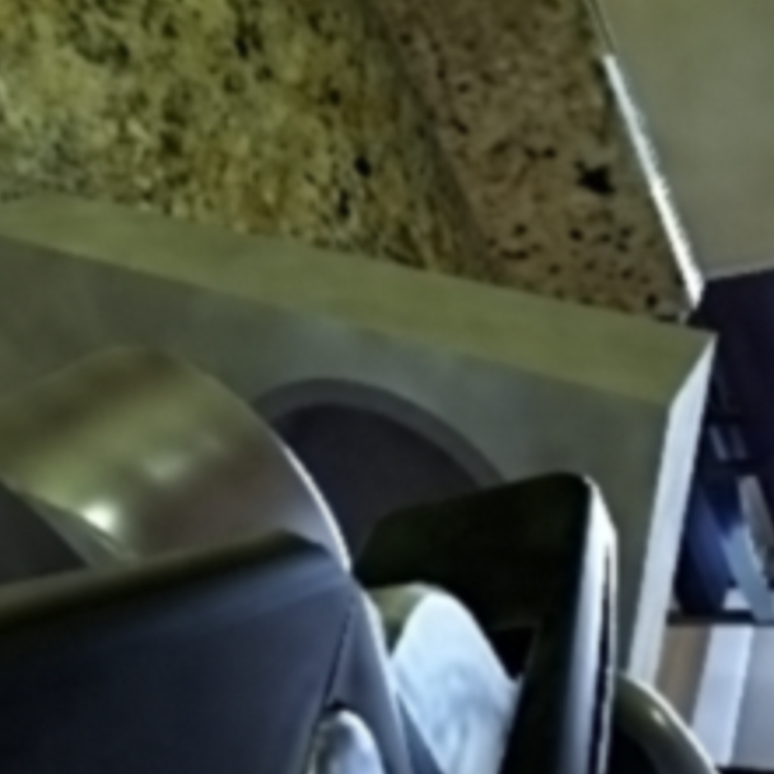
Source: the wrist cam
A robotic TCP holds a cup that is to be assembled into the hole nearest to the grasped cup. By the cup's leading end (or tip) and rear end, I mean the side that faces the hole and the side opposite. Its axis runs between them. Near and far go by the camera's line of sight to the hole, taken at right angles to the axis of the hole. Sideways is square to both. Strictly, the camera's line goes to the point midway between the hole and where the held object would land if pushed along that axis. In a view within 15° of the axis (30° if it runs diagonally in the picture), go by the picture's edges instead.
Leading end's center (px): [208, 511]
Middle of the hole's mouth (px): [369, 559]
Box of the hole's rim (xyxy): [234, 404, 528, 704]
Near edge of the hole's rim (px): [471, 475]
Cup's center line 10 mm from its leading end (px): [165, 547]
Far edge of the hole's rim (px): [287, 625]
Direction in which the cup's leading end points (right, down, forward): [0.59, -0.45, 0.67]
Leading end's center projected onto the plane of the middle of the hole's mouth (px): [324, 420]
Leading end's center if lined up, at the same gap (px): [265, 669]

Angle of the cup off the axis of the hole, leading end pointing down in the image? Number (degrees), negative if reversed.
-1

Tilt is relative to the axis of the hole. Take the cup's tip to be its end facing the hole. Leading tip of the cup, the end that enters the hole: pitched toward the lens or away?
Toward the lens

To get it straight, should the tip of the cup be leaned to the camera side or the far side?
Lean it 10° to the far side.

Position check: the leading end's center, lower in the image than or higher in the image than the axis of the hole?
Higher

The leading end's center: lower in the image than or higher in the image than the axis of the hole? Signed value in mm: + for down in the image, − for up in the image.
-26.9
